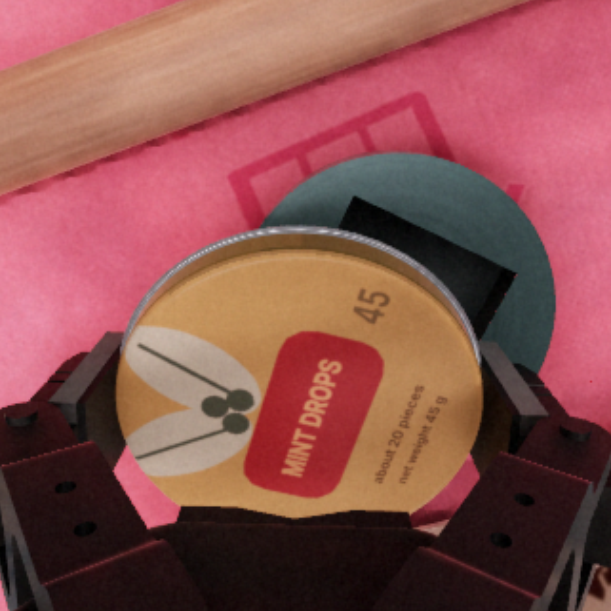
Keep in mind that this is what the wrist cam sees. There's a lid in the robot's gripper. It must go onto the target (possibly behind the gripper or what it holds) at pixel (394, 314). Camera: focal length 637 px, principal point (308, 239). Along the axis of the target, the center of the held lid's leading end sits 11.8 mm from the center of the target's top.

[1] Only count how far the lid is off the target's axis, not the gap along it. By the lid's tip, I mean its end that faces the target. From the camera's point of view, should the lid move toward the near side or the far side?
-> Toward the near side.
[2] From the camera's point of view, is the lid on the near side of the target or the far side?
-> The far side.
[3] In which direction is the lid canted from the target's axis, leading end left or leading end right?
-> Right
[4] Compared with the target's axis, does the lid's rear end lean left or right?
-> Left
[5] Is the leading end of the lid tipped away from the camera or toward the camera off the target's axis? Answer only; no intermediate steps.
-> Toward
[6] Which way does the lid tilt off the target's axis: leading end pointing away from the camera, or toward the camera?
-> Toward
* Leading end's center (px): (299, 388)
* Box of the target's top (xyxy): [234, 152, 556, 460]
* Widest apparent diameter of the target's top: 324 px
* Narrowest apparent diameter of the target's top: 307 px
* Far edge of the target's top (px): (413, 460)
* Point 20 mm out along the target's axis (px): (407, 344)
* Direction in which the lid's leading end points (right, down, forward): [0.01, -0.42, 0.91]
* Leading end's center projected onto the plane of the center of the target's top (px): (301, 367)
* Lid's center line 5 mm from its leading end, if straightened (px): (299, 399)
